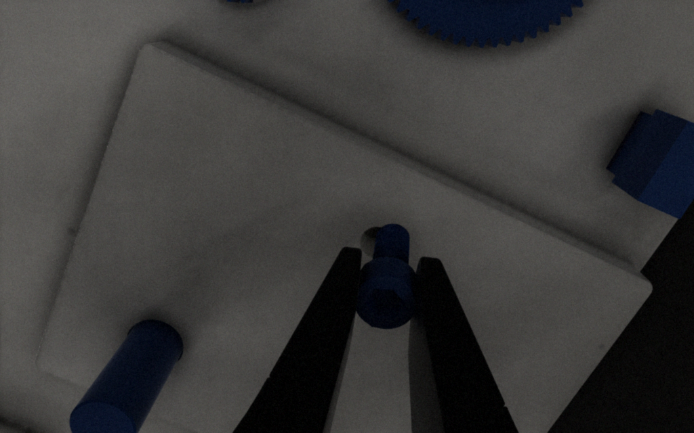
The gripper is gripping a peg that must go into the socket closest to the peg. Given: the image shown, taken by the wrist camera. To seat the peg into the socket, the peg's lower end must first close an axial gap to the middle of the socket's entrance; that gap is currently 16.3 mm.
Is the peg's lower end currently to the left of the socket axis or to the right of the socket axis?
right

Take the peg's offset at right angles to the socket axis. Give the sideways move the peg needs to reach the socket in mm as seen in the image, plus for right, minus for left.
-4.2 mm

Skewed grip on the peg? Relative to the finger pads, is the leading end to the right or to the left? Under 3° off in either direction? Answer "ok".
right

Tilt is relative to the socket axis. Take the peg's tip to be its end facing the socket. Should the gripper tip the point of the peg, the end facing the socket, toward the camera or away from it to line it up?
Away from it

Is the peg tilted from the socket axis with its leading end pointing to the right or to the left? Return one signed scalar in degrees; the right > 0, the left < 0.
5

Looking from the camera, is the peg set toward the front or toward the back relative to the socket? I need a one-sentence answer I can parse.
It is set toward the front.

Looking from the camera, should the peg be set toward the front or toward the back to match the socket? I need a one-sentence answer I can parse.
It should be set toward the back.
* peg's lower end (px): [392, 237]
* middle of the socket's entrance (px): [376, 242]
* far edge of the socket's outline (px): [377, 257]
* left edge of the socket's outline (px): [360, 243]
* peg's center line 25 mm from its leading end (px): [386, 292]
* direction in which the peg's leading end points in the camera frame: [0.12, -0.42, 0.90]
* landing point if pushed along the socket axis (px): [390, 214]
